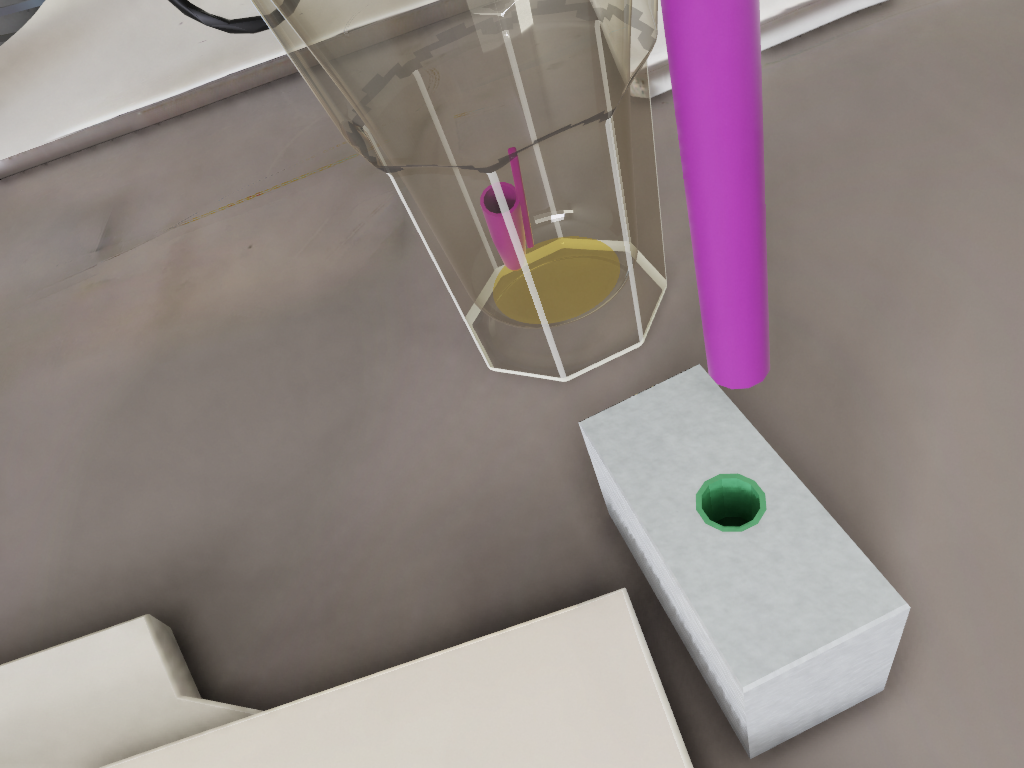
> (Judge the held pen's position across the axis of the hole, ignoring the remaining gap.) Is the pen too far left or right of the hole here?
right
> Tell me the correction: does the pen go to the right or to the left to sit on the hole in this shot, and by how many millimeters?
To the left, 3 millimeters
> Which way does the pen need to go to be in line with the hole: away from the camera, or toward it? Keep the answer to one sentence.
It needs to go toward the camera.
